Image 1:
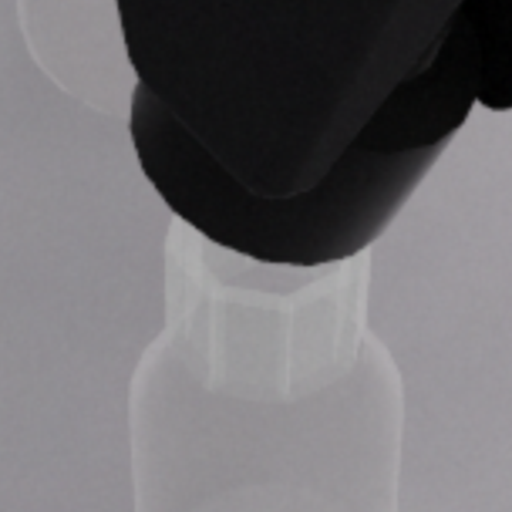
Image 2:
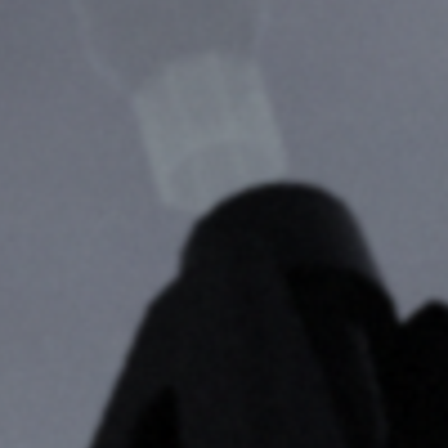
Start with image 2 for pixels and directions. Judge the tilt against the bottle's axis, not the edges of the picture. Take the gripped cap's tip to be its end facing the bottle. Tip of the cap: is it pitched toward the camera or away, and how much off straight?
Away, 21°
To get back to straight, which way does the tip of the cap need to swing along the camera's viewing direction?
Toward the camera
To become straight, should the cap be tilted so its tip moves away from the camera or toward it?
It should be tilted so its tip moves toward the camera.
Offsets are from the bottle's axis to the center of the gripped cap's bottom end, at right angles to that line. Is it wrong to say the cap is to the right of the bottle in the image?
No
